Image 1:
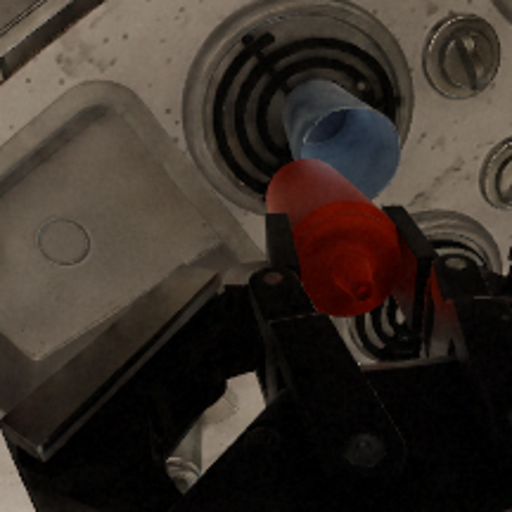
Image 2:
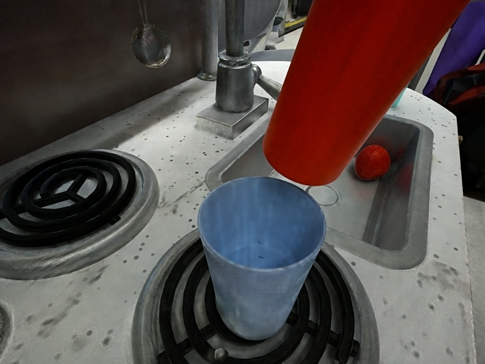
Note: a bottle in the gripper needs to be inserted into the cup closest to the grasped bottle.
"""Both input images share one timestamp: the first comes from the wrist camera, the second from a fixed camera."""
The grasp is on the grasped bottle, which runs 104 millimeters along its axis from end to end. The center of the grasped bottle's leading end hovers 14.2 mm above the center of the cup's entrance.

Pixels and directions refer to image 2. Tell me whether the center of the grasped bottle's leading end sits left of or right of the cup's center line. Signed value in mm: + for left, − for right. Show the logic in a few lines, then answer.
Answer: Leading end at [301, 156], cup at [261, 215]
Gap along the axis ≈ 14.2 mm
Pushed straight in, it lands at [295, 182]
Its miss has a component of 28.7 px right
Scale that way ≈ 2.47 px/mm
Offset = 28.7 / 2.47 = 11.6 mm
Answer: -11.6
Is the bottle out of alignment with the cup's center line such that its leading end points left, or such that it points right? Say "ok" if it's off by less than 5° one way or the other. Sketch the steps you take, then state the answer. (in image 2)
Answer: Leading end at [301, 156]
50 mm back along its center line: [371, 22]
If it were straight, that would be at [329, 10]
The difference has a component of 41.7 px right
At about 3.77 px/mm, that's 41.7 / 3.77 = 11.1 mm
Its tail end leans asin(11.1 / 50) = 13° that way, so its leading end points left
Answer: Left
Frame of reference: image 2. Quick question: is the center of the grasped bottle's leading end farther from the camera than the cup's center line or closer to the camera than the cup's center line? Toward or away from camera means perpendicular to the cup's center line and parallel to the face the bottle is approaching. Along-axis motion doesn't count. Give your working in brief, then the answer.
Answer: Image 2: leading end at [301, 156], cup at [261, 215]
Image 1: leading end at [306, 197], cup at [350, 158]
Let g be the gap along the axis, d the offset away from image 2's camera, and s the offset to the right in image 2
s ≈ 11.6 mm
In image 2 it looks 25.3 mm out along the axis: 0.69 g + 0.73 d - 0.06 s = 25.3
In image 1 it looks -24.3 mm across the axis (right is positive): -0.98 d - 0.2 s = -24.3
Solving: g = 13.9 mm, d = 22.4 mm
Answer: Farther
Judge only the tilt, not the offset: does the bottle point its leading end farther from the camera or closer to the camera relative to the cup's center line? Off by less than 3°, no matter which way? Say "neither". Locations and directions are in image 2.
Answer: Farther
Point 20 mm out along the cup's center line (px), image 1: [365, 176]
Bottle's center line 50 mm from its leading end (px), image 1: [326, 229]
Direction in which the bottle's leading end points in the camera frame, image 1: [-0.03, -0.21, 0.98]
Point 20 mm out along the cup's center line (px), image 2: [265, 174]
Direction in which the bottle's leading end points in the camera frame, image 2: [-0.22, 0.64, 0.74]
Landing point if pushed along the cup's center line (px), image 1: [298, 183]
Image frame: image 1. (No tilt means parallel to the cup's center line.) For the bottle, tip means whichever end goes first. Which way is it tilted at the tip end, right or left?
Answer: right
